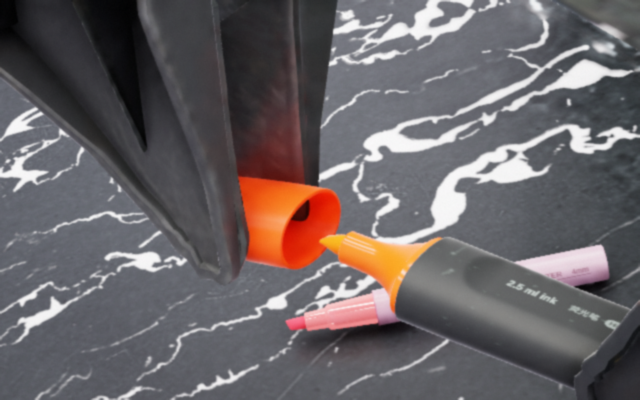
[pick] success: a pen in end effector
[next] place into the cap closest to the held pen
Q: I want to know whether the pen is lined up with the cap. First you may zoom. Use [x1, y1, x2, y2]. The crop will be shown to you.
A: [230, 120, 440, 330]
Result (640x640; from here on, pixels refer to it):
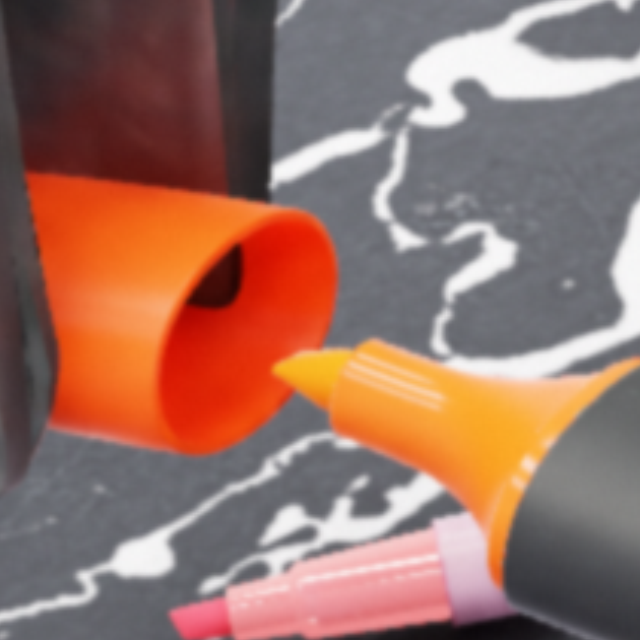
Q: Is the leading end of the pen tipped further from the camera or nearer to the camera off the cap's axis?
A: nearer
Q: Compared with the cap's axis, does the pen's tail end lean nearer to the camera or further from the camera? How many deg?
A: further, 6 degrees
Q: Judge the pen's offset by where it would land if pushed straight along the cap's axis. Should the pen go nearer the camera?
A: No
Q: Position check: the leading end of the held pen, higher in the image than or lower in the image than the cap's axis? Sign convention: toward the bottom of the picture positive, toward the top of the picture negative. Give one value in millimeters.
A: 2
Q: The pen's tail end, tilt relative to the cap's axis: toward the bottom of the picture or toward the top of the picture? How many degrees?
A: down, 10 degrees
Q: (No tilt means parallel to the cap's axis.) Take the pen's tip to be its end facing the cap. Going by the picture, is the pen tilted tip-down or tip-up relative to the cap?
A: tip-up
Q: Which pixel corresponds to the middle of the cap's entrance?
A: (248, 331)
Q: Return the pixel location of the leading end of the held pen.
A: (284, 359)
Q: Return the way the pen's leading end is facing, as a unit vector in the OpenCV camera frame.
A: [-0.84, -0.33, 0.43]
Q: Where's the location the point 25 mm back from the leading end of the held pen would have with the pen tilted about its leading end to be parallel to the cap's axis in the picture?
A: (569, 410)
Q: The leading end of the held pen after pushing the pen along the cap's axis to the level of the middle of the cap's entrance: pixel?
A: (222, 347)
